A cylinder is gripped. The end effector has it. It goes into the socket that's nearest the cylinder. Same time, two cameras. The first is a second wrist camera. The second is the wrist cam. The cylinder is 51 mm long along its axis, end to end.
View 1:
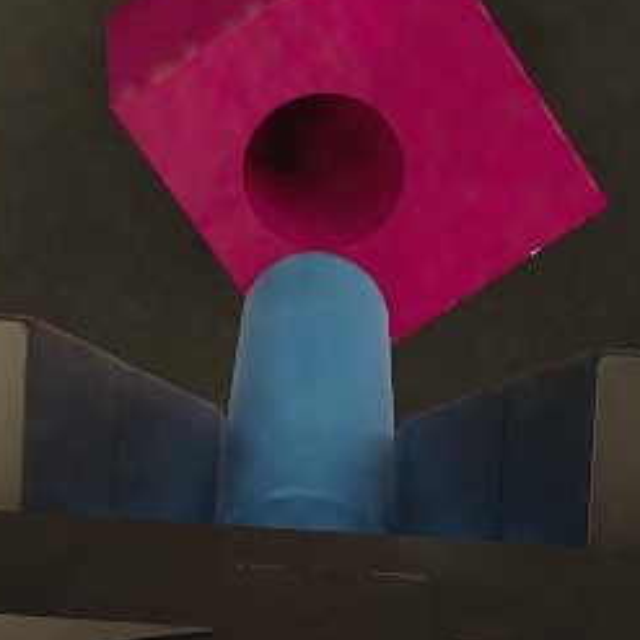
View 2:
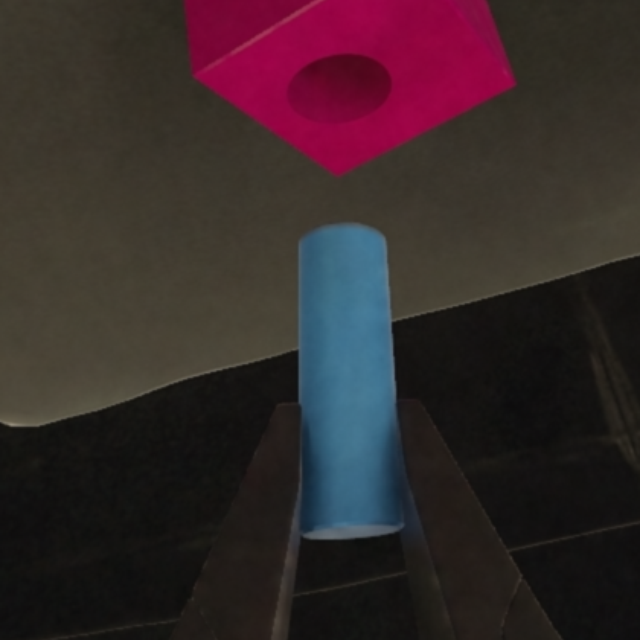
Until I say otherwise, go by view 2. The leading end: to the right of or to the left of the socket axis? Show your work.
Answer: Leading end at [342, 240], socket at [340, 90]
Gap along the axis ≈ 28.9 mm
Pushed straight in, it lands at [318, 116]
Its miss has a component of 26.8 px left
Scale that way ≈ 5.04 px/mm
Offset = 26.8 / 5.04 = 5.3 mm
Answer: Left

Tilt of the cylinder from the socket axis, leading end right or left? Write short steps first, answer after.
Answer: Leading end at [342, 240]
50 mm back along its center line: [353, 527]
If it were straight, that would be at [397, 519]
The difference has a component of 45.5 px left
At about 6.49 px/mm, that's 45.5 / 6.49 = 7.0 mm
Its rear end leans asin(7.0 / 50) = 8° that way, so its leading end points right
Answer: Right

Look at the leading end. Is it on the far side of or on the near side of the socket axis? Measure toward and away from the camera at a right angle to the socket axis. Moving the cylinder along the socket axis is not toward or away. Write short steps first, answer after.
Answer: View 2: leading end at [342, 240], socket at [340, 90]
View 1: leading end at [315, 317], socket at [324, 172]
Let g be the gap along the axis, d the offset away from view 2's camera, and s the offset to the right in view 2
s ≈ -5.3 mm
In view 2 it looks 26.7 mm out along the axis: 0.78 g + 0.63 d + 0.01 s = 26.7
In view 1 it looks 14.6 mm out along the axis: 0.34 g + 0.91 d + 0.25 s = 14.6
Solving: g = 28.9 mm, d = 6.7 mm
Answer: Far side
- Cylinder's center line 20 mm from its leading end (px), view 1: [312, 402]
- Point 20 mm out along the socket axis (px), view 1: [346, 227]
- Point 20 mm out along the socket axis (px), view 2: [358, 175]
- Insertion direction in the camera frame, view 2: [-0.21, -0.85, 0.48]
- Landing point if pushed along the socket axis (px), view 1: [287, 227]
